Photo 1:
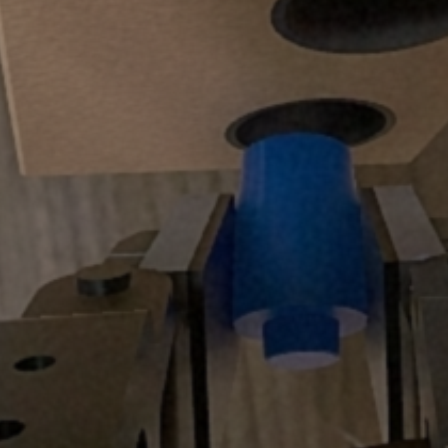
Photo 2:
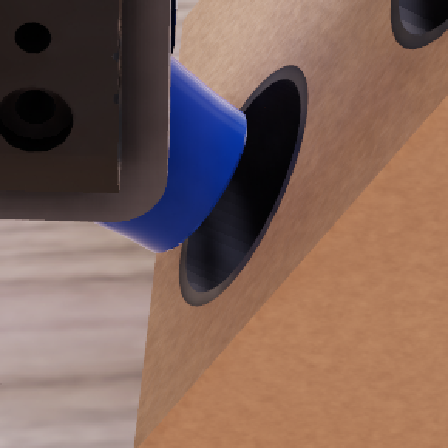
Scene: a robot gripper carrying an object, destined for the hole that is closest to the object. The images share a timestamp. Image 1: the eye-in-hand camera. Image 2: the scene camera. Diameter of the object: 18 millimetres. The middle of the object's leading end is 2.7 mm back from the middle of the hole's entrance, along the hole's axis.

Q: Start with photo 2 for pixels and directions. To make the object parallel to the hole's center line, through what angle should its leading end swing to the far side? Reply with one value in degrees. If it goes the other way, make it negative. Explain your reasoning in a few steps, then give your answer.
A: Leading end at (199, 183)
10 mm back along its center line: (111, 127)
If it were straight, that would be at (104, 141)
The difference has a component of 0.4 px to the near side
At about 2.94 px/mm, that's 0.4 / 2.94 = 0.1 mm
Its back end leans asin(0.1 / 10) = 1° that way, so its leading end points to the far side
Answer: -1
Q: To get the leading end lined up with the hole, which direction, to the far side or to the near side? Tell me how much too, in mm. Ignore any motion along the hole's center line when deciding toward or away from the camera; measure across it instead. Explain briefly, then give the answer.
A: Photo 2: leading end at (199, 183), hole at (242, 185)
Photo 1: leading end at (296, 155), hole at (311, 129)
Let g be the gap along the axis, d the offset away from photo 2's camera, and s the offset downward in photo 2
s ≈ 1.4 mm
In photo 2 it looks 3.6 mm out along the axis: 0.95 g + 0.31 d = 3.6
In photo 1 it looks -2.3 mm across the axis (right is positive): -0.87 d + 0.49 s = -2.3
Solving: g = 2.7 mm, d = 3.4 mm
Answer: 3.4 mm to the near side
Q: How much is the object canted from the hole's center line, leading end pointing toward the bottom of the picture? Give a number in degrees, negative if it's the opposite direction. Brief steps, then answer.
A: Leading end at (199, 183)
10 mm back along its center line: (111, 127)
If it were straight, that would be at (104, 141)
The difference has a component of 15.0 px toward the top of the picture
At about 10.96 px/mm, that's 15.0 / 10.96 = 1.4 mm
Its back end leans asin(1.4 / 10) = 8° that way, so its leading end points toward the bottom of the picture
Answer: 8
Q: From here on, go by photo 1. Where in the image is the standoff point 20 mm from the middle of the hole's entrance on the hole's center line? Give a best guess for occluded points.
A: (324, 273)
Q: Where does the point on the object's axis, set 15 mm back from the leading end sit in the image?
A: (299, 259)
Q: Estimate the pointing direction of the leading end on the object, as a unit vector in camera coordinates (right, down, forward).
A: [-0.06, -0.85, 0.52]
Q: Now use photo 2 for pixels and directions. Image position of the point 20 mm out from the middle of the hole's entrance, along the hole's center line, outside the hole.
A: (48, 99)
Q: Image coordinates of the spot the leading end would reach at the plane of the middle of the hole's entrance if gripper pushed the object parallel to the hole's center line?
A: (225, 194)
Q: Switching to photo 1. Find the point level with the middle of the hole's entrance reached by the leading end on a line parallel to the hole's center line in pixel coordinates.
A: (295, 137)
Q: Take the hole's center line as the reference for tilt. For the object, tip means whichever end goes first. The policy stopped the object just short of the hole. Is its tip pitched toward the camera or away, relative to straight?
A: Its tip is pitched away from the camera.
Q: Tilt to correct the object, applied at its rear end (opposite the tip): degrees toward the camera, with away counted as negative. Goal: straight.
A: -7°
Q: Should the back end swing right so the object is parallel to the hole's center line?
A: yes
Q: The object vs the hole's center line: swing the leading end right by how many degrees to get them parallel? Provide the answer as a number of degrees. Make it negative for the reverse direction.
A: -3
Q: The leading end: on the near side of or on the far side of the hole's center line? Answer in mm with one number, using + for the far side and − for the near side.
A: 3.0
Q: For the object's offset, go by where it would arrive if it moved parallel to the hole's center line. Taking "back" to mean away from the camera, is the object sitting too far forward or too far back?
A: too far back
